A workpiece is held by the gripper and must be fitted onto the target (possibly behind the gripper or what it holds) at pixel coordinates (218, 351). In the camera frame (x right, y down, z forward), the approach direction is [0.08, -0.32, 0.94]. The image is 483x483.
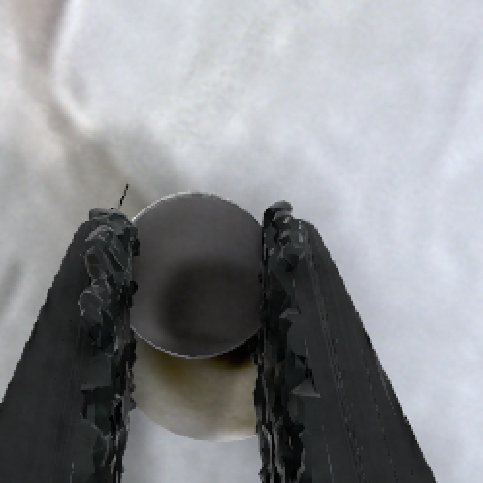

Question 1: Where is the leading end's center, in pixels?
[194, 271]
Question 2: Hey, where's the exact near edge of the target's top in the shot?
[213, 253]
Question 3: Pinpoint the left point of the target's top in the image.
[113, 355]
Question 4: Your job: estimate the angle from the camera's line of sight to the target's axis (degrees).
27.1°
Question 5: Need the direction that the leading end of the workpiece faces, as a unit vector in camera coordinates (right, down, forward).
[0.08, -0.08, 0.99]
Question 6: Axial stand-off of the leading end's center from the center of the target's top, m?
0.0036 m
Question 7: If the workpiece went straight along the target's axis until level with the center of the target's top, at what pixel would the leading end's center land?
[193, 258]
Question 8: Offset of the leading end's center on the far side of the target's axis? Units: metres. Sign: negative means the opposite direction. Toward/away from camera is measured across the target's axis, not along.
-0.0114
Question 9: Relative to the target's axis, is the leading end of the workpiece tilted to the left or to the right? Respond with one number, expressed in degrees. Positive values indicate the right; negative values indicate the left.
-1.1
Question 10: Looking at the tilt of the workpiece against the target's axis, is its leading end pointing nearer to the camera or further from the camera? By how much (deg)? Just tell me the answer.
further, 14.3°
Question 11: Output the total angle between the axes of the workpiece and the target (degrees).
14.4°
